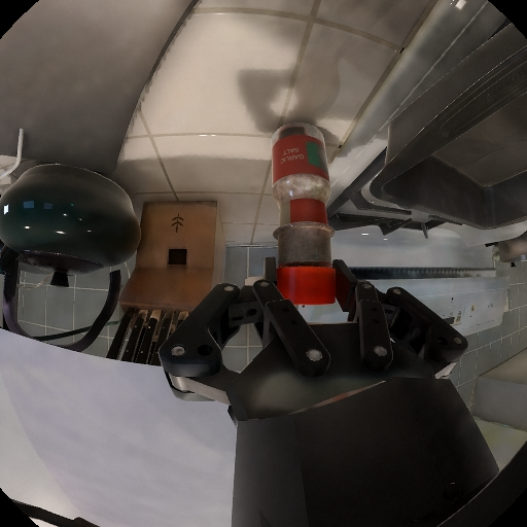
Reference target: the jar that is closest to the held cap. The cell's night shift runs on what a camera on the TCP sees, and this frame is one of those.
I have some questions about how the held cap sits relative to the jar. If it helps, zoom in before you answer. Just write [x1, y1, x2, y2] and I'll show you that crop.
[230, 240, 350, 360]
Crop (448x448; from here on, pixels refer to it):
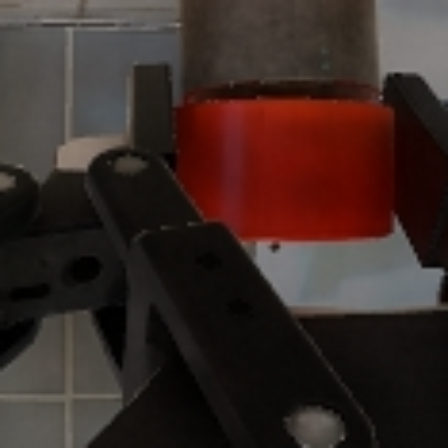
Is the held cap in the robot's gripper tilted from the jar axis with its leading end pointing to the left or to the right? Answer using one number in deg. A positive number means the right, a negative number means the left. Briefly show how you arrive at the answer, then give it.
Leading end at (280, 110)
20 mm back along its center line: (279, 217)
If it were straight, that would be at (282, 217)
The difference has a component of 3.1 px to the left
At about 5.37 px/mm, that's 3.1 / 5.37 = 0.6 mm
Its tail end leans asin(0.6 / 20) = 2° that way, so its leading end points to the right
So: 2
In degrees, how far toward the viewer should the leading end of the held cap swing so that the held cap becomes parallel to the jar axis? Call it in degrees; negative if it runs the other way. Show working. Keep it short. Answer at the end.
If it were straight, the held cap would be seen about 81° from end-on
It's seen about 85° from end-on
Its tail end leans 85 - 81 = 4° away from the viewer, so its leading end points toward the viewer
So: -4
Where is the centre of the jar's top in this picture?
(282, 98)
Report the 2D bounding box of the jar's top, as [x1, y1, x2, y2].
[181, 78, 382, 114]
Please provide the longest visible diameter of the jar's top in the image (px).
201 px
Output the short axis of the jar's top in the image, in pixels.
35 px
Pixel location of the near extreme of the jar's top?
(281, 78)
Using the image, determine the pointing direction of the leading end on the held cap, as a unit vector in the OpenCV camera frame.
[0.02, -0.99, 0.12]
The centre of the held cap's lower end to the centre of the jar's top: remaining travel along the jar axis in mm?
1.9 mm
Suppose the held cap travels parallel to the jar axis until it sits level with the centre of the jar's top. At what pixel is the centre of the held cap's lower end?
(280, 100)
